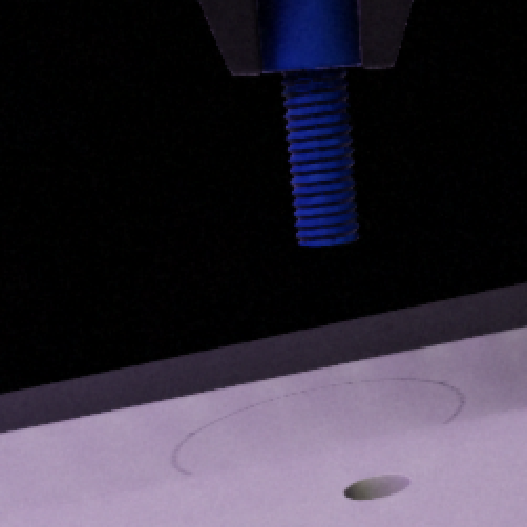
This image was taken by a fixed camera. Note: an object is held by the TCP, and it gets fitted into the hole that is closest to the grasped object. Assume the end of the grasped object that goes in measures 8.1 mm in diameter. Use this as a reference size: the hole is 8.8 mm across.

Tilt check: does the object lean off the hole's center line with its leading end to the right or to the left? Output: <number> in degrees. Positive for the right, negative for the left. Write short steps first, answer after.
Leading end at (328, 240)
20 mm back along its center line: (314, 71)
If it were straight, that would be at (294, 74)
The difference has a component of 19.8 px to the right
At about 8.31 px/mm, that's 19.8 / 8.31 = 2.4 mm
Its tail end leans asin(2.4 / 20) = 7° that way, so its leading end points to the left
Answer: -7
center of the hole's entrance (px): (377, 486)
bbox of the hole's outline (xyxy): [344, 473, 409, 498]
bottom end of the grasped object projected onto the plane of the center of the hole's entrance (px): (377, 480)
